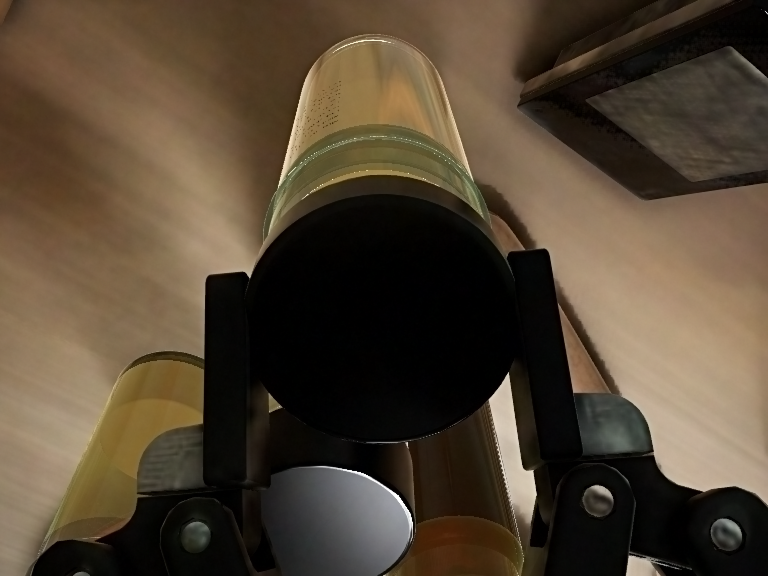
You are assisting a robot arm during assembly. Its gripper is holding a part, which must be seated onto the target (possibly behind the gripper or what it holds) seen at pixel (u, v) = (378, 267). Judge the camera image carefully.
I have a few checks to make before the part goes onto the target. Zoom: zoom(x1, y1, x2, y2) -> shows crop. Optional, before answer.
zoom(170, 90, 550, 470)
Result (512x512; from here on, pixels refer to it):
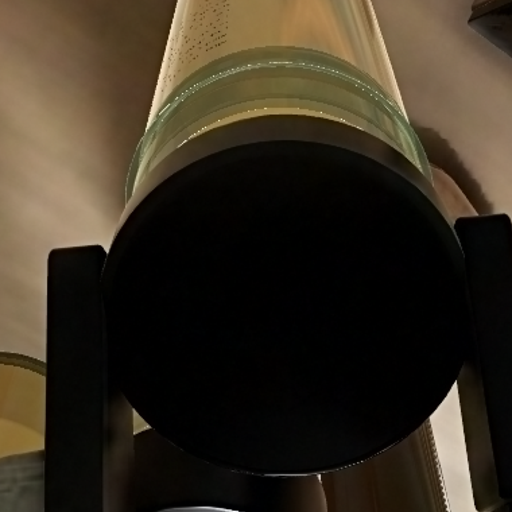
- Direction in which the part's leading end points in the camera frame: [-0.01, -0.40, 0.92]
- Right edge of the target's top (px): x=435, y=233
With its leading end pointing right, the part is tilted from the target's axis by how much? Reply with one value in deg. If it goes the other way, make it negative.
1
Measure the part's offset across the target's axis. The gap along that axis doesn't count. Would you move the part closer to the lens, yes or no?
Yes
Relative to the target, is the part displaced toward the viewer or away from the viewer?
Away from the viewer
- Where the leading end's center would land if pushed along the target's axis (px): x=284, y=257
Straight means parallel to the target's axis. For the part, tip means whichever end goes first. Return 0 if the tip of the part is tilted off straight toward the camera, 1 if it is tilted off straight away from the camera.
1
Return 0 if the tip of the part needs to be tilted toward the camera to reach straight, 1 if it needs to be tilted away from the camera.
0
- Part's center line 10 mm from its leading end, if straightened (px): x=287, y=325
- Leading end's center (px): x=285, y=285
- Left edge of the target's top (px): x=127, y=244
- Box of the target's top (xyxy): [129, 97, 431, 357]
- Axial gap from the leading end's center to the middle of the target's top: 7.8 mm
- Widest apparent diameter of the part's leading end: 351 px
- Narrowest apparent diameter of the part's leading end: 318 px
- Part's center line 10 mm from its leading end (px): x=286, y=316
